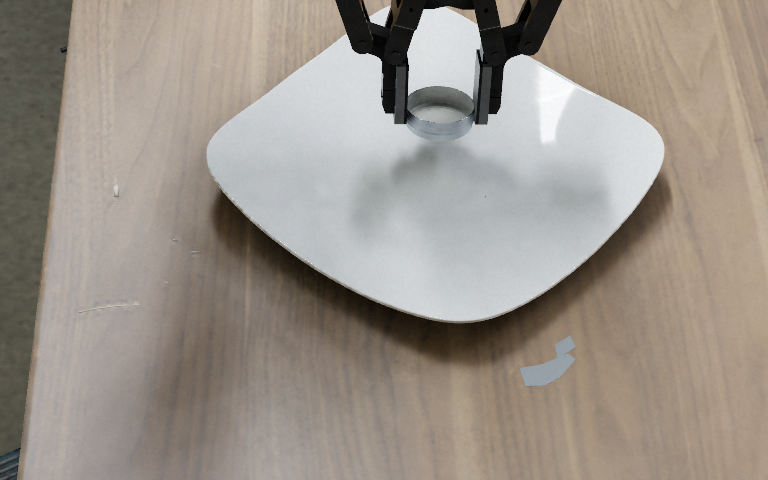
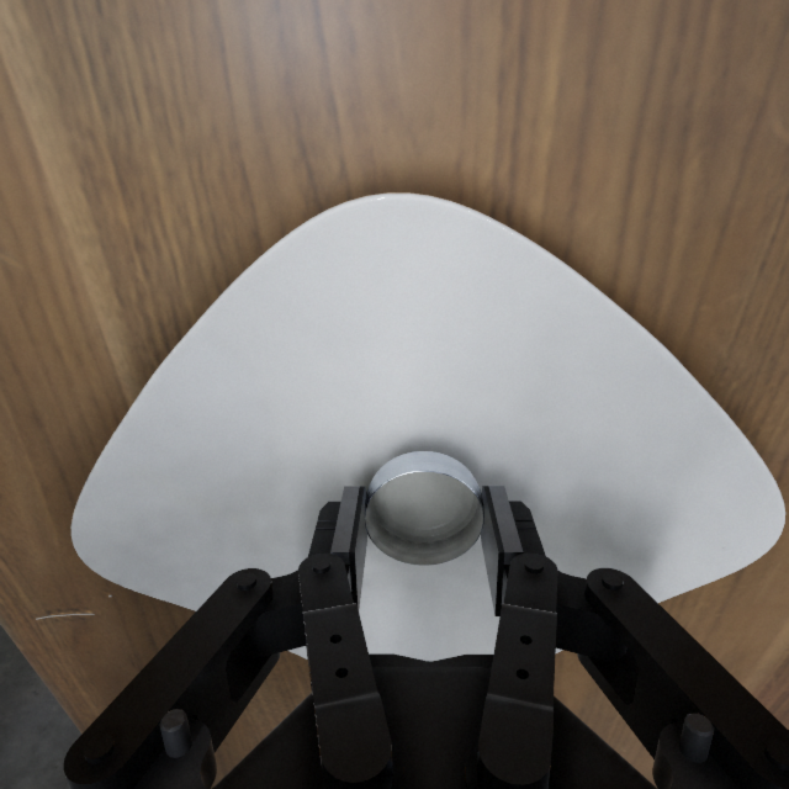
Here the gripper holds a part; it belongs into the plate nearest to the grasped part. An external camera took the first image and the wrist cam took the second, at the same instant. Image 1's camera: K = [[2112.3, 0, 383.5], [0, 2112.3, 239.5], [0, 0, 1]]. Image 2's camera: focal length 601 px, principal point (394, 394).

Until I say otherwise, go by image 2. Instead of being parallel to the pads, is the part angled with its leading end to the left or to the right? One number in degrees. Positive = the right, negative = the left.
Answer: 0
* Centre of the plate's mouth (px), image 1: (438, 159)
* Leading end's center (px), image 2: (423, 495)
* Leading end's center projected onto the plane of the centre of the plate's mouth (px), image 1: (438, 133)
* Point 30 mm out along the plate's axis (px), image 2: (420, 590)

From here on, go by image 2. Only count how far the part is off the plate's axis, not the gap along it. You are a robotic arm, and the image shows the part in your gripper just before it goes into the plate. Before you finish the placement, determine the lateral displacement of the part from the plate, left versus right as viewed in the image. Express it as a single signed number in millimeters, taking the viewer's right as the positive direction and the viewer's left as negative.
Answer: +1.2 mm

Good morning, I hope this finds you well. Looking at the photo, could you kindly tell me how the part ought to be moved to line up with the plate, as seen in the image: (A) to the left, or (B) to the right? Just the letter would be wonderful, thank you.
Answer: A
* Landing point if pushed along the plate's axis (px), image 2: (423, 480)
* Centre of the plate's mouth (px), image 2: (420, 519)
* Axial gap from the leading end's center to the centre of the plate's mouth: 7.2 mm

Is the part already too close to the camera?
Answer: Yes

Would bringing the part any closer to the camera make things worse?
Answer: Yes
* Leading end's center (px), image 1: (438, 124)
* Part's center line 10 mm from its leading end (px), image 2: (423, 514)

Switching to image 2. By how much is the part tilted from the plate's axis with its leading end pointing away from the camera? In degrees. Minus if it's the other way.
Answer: 10

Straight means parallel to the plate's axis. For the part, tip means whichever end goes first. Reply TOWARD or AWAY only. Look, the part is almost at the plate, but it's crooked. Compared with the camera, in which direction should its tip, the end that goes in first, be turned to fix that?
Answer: TOWARD
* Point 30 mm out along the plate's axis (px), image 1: (441, 119)
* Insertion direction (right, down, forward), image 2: [0.03, -0.61, 0.79]

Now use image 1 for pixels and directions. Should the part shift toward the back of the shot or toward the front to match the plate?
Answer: Toward the front

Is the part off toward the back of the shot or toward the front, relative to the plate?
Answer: Toward the back

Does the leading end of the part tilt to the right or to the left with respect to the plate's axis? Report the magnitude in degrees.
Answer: 1° right
